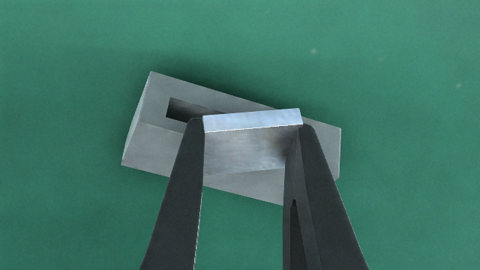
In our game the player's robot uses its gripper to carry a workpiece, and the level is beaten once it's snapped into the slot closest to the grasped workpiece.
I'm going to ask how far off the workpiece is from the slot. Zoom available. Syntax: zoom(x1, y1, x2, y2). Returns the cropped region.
zoom(110, 0, 380, 270)
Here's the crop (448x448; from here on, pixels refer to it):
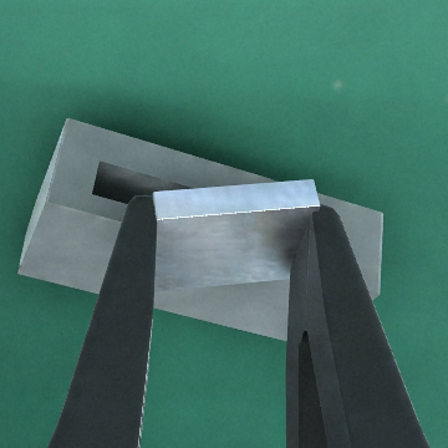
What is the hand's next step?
Swing the workpiece's rear end 14° right and 5° down in the image, pivoting on its leading end. Twist it 15° clockwise, as seen from its rear end. Move the workpiece 6.9 mm left and 12.8 mm up in the image. Then slide it straight in.
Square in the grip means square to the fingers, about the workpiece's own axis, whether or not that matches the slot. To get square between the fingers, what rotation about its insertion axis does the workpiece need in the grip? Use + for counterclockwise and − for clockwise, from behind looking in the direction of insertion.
-9°
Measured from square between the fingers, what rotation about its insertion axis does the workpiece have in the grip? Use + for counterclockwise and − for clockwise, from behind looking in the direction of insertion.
9°
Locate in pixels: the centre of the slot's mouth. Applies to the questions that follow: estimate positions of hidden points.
(166, 197)
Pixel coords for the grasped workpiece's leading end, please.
(221, 273)
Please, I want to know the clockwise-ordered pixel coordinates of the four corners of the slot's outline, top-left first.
(99, 160), (236, 200), (231, 233), (91, 194)
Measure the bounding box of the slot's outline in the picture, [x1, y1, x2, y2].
[91, 160, 236, 233]
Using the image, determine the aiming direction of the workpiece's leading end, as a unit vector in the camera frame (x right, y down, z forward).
[-0.09, 0.50, 0.86]
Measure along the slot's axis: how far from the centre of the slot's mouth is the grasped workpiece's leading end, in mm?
4.8 mm
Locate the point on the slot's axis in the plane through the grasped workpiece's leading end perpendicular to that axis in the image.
(175, 183)
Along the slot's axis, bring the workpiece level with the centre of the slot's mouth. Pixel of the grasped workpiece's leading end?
(210, 284)
